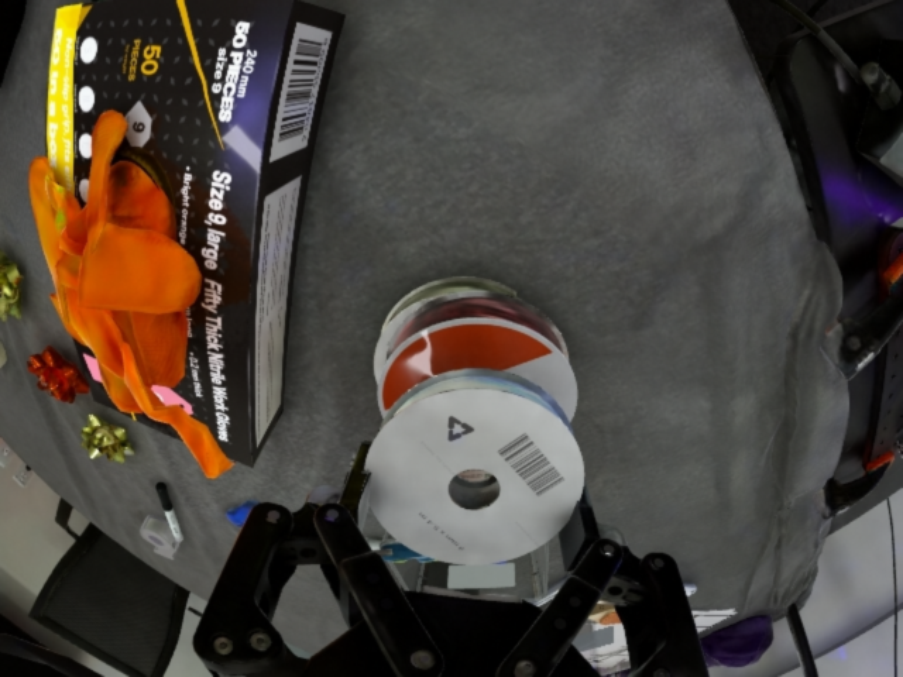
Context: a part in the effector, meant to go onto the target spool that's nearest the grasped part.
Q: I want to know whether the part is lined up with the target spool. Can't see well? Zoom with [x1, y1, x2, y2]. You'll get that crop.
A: [260, 270, 660, 670]
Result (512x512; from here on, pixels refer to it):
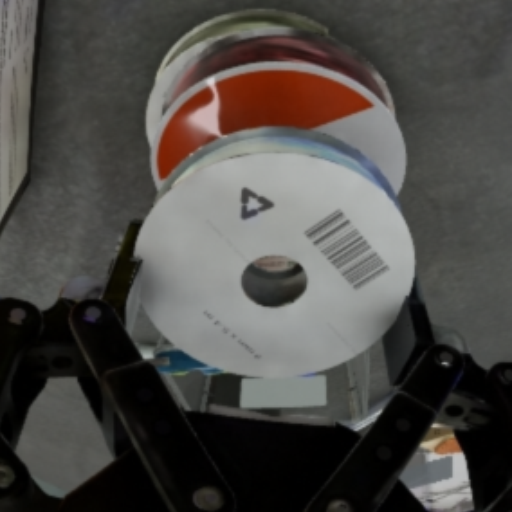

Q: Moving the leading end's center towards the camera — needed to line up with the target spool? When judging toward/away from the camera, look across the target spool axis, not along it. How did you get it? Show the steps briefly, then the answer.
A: Leading end at (275, 246), target spool at (278, 175)
Gap along the axis ≈ 40.8 mm
Pushed straight on, it lands at (277, 162)
Its miss has a component of 12.5 px towards the camera
Scale that way ≈ 1.97 px/mm
Offset = 12.5 / 1.97 = 6.3 mm
So: no

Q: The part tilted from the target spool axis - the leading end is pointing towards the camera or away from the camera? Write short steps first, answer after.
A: If it were straight, the part would be seen about 50° from end-on
It's seen about 33° from end-on
Its tail end leans 50 - 33 = 17° towards the camera, so its leading end points away from the camera
So: away

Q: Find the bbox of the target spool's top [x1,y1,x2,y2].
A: [149, 65, 406, 256]

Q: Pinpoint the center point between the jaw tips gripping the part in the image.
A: (270, 245)

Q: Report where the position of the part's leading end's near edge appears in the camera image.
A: (277, 125)

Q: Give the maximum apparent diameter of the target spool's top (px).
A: 257

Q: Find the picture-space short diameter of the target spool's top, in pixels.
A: 192

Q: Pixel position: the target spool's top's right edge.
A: (405, 175)

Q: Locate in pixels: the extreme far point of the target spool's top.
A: (276, 257)

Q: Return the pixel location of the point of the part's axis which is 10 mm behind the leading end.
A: (276, 263)

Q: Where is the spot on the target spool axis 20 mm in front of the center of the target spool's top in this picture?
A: (277, 213)

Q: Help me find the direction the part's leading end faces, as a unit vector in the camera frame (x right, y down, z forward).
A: [0.04, -0.29, 0.96]

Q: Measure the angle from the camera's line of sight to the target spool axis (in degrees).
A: 42

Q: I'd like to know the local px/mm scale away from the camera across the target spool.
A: 1.9

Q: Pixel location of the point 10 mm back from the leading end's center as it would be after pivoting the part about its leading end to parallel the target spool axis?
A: (275, 270)
